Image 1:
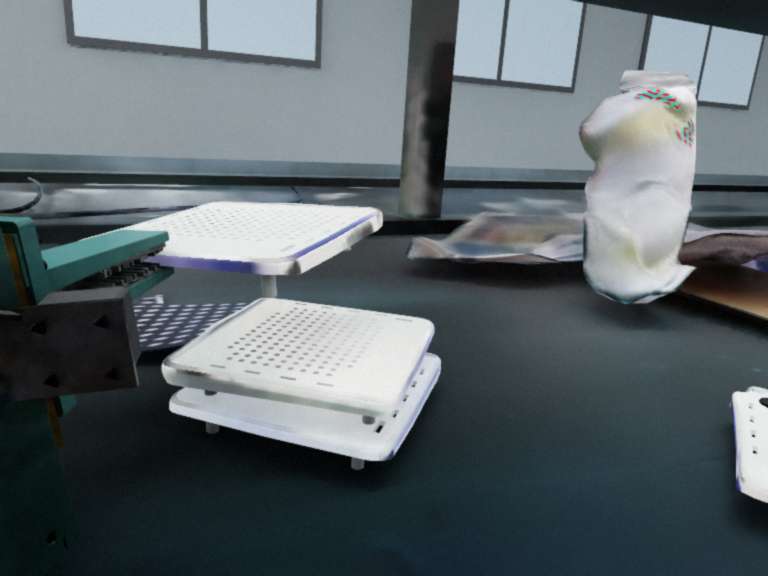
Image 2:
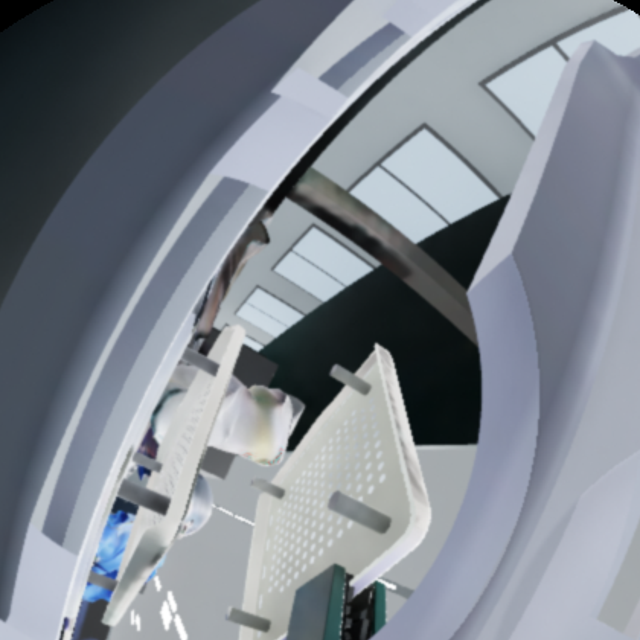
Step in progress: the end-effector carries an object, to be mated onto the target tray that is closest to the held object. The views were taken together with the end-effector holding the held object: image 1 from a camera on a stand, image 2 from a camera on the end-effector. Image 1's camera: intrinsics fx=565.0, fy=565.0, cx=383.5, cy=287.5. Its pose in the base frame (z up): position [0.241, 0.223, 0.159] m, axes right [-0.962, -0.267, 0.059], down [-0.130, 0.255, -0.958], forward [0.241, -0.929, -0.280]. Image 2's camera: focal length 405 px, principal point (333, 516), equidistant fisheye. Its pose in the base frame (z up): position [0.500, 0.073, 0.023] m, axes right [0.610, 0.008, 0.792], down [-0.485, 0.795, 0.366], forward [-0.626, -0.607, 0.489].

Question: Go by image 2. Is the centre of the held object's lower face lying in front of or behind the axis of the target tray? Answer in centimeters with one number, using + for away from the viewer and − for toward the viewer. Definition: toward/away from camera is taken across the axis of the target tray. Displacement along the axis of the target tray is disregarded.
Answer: -3.31
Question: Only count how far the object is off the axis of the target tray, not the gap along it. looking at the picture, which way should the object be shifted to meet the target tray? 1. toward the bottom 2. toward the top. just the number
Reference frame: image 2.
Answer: 1
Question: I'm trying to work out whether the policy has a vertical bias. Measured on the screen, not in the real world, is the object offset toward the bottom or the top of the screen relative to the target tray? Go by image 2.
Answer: Top
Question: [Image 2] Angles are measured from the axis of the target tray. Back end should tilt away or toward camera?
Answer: away
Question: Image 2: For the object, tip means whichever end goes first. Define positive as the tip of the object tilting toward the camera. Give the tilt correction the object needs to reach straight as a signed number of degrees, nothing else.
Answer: 5
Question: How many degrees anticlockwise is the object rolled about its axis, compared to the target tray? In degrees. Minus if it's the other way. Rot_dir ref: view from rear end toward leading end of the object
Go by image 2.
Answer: -6
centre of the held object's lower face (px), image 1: (244, 263)
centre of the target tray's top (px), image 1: (312, 337)
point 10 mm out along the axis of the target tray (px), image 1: (313, 320)
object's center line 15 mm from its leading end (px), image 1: (241, 236)
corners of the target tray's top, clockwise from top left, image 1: (149, 361), (258, 294), (437, 318), (397, 403)
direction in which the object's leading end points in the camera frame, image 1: [0.02, 0.95, 0.32]
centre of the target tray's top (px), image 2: (171, 481)
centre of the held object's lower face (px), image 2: (280, 487)
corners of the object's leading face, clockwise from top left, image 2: (337, 361), (339, 501), (224, 622), (251, 480)
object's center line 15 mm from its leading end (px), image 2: (310, 501)
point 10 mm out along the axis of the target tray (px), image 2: (190, 489)
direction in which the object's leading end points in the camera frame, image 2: [-0.83, -0.38, -0.41]
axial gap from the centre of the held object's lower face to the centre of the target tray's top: 3.92 cm
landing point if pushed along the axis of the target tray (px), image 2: (195, 448)
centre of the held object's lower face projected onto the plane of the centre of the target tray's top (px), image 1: (245, 333)
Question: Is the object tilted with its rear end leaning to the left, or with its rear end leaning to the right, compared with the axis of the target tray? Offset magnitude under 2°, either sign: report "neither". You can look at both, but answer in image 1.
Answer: left
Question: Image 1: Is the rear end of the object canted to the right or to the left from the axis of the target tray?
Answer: left
